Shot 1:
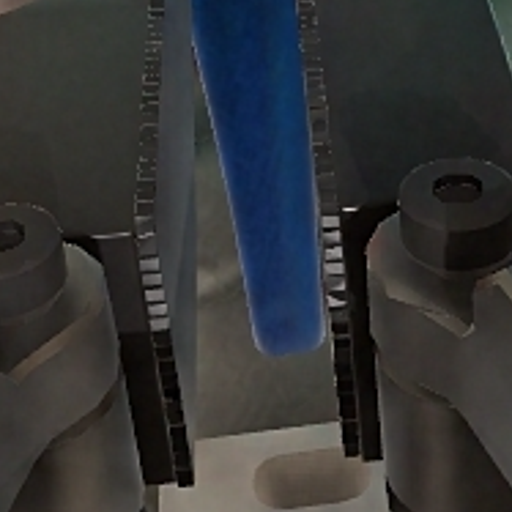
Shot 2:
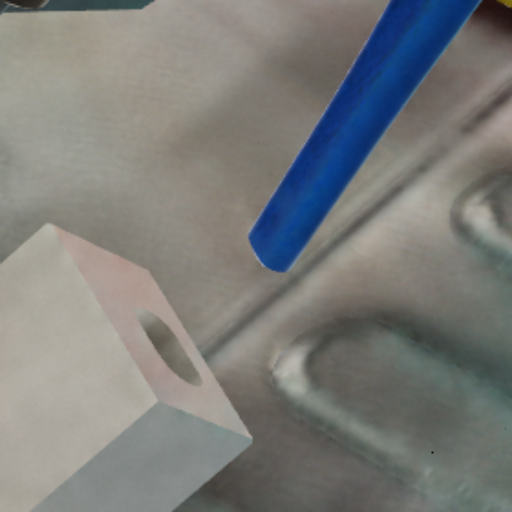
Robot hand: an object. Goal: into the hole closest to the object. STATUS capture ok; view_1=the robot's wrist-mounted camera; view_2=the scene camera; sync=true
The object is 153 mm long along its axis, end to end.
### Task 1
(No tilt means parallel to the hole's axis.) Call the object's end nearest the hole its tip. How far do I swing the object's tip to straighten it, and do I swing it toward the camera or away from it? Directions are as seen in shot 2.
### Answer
24°, toward the camera
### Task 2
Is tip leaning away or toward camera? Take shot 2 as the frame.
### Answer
away
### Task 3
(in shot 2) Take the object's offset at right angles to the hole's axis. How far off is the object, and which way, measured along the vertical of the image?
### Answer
0.6 mm toward the top
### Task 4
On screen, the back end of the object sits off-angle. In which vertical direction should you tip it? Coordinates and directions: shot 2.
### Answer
Down
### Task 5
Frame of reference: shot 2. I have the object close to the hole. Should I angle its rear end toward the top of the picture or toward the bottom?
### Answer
Bottom
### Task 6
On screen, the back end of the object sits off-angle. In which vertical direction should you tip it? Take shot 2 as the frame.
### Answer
Down
